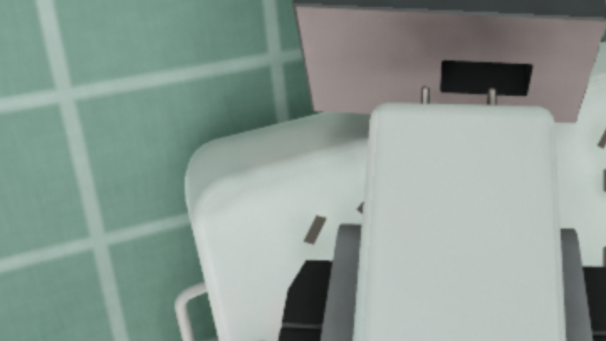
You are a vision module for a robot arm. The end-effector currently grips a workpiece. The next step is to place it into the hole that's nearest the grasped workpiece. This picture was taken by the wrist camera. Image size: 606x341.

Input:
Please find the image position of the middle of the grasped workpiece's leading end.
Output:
(458, 92)
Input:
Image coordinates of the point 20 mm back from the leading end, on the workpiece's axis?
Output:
(457, 195)
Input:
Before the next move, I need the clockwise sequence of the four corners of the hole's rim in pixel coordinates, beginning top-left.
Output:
(441, 59), (533, 64), (526, 96), (439, 92)
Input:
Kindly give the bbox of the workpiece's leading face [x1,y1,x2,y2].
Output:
[421, 85, 496, 100]
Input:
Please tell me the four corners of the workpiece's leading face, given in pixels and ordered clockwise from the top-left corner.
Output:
(421, 85), (496, 87), (494, 100), (422, 98)
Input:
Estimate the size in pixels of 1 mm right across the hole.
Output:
4.9
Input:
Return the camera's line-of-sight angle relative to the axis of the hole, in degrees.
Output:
51
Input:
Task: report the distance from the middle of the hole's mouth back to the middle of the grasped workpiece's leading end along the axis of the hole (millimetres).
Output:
7.5
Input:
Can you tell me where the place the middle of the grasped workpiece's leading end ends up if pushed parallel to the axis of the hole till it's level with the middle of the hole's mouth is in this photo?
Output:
(459, 63)
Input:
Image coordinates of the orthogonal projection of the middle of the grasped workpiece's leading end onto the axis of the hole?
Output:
(485, 108)
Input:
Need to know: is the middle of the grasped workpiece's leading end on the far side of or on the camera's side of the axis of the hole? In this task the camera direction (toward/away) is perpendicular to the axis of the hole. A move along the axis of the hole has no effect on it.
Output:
Camera's side
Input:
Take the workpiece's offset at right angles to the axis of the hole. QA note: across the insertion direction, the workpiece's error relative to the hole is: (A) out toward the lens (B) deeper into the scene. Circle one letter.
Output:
A
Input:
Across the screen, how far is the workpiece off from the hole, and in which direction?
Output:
5.3 mm to the left
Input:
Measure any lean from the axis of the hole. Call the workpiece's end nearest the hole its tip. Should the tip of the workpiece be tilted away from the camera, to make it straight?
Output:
Yes
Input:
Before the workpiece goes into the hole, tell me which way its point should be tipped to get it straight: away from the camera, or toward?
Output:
Away
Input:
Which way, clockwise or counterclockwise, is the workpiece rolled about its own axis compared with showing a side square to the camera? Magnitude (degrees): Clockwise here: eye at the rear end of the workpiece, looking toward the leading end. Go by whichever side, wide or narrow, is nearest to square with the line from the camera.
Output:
1 degree clockwise
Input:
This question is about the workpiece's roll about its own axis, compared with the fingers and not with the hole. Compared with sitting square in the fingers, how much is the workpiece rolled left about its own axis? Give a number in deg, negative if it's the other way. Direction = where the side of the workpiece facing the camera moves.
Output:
0
